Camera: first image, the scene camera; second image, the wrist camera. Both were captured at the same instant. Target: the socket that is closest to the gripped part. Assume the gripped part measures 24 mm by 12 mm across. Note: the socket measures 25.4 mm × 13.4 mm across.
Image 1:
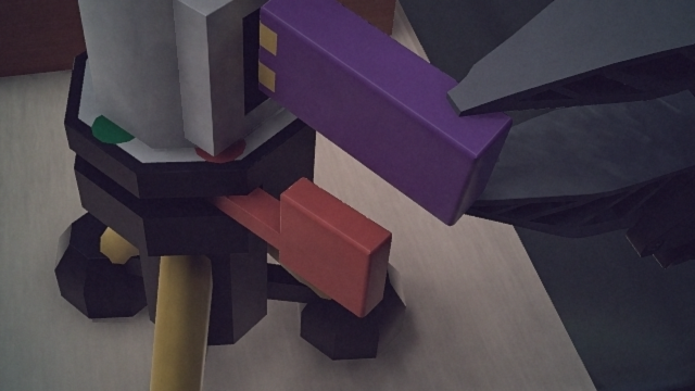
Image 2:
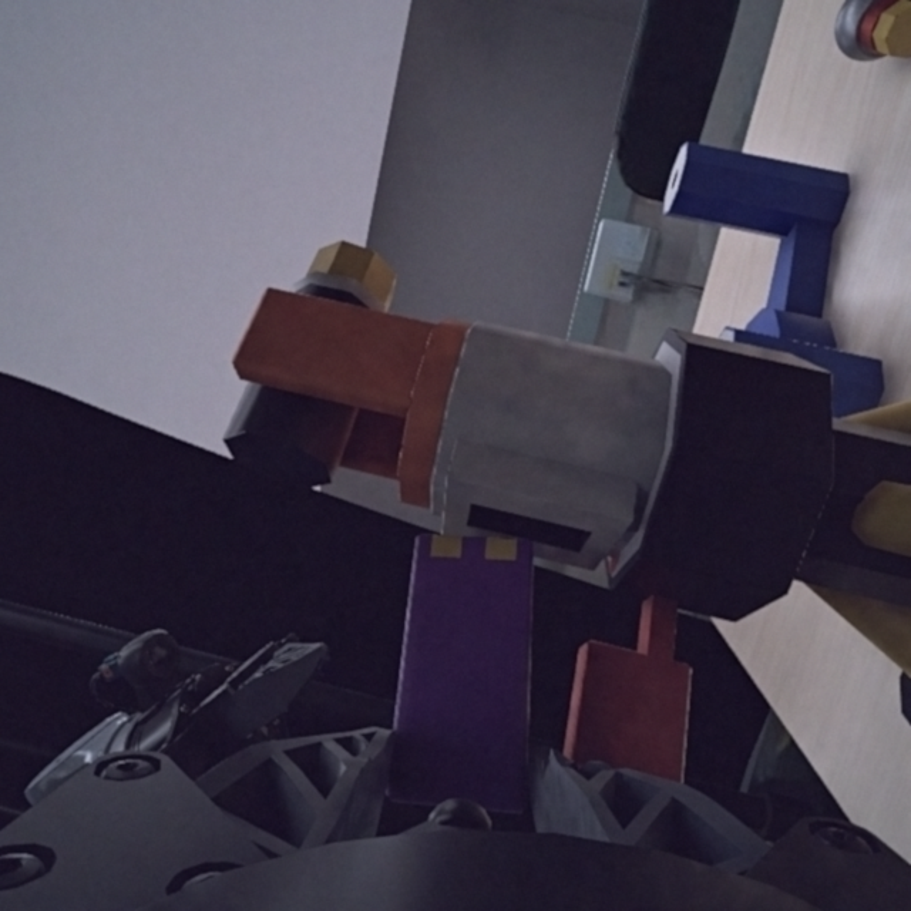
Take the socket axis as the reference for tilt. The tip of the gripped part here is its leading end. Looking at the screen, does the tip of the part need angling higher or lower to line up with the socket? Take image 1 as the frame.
Lower
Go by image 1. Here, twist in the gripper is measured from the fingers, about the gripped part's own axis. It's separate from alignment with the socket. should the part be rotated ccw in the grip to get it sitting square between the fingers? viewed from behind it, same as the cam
no
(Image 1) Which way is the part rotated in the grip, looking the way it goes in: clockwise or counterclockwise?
counterclockwise
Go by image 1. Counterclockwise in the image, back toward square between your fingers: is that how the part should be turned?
No
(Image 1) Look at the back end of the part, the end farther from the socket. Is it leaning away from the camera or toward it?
Away
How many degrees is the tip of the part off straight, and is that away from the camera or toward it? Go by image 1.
7°, toward the camera
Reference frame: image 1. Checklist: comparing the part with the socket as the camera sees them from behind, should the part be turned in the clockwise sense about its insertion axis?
Yes
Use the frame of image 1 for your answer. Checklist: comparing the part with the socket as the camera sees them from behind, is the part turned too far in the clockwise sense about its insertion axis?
No
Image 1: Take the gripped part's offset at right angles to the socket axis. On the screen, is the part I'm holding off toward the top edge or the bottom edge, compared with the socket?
top
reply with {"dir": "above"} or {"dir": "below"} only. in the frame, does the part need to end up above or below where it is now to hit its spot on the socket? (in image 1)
{"dir": "below"}
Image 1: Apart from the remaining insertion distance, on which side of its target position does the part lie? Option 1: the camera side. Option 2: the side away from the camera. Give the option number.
1
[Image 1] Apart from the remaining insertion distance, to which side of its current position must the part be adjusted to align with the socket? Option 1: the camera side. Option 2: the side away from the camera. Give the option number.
2
